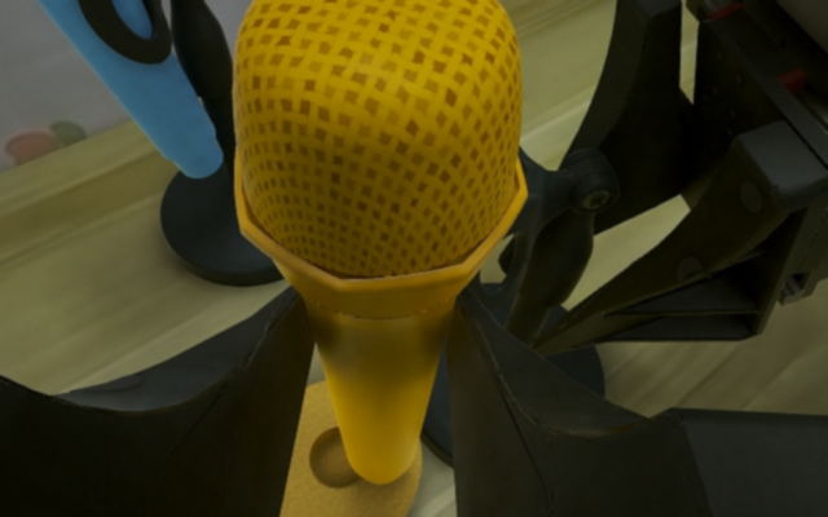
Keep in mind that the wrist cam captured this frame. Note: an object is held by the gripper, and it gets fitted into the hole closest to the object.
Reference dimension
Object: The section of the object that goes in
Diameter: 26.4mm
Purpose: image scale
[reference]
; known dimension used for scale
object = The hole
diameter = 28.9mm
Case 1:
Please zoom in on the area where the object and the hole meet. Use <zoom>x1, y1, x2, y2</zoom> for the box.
<zoom>260, 277, 500, 517</zoom>
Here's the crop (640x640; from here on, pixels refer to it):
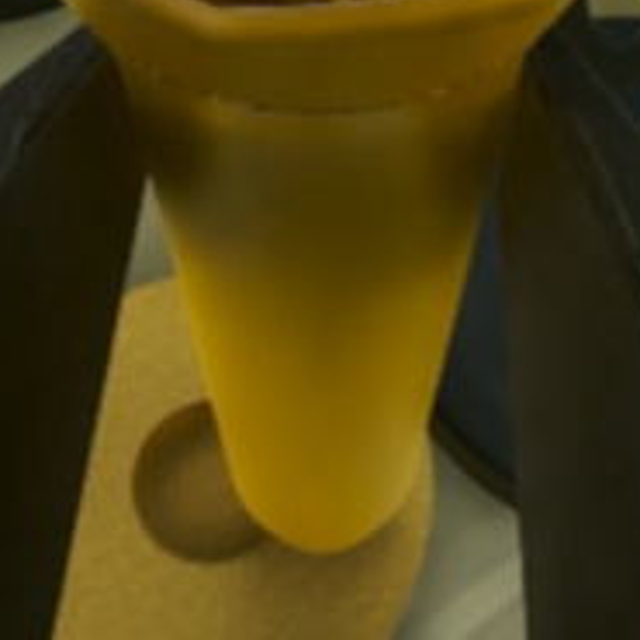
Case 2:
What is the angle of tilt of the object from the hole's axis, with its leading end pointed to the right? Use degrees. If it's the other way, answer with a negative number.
0
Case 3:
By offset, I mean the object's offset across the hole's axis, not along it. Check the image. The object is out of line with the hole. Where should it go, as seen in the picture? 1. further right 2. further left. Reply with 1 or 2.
2
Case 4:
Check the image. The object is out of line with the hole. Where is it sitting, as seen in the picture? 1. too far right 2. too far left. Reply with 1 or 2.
1
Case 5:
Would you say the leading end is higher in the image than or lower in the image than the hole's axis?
lower
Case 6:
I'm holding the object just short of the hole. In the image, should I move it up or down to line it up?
up
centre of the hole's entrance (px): (212, 478)
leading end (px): (323, 479)
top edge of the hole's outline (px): (218, 399)
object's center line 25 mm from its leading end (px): (323, 440)
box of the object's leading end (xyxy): [252, 409, 393, 553]
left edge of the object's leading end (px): (252, 479)
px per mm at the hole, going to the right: 5.6
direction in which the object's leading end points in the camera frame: [-0.05, 0.54, 0.84]
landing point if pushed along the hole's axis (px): (323, 495)
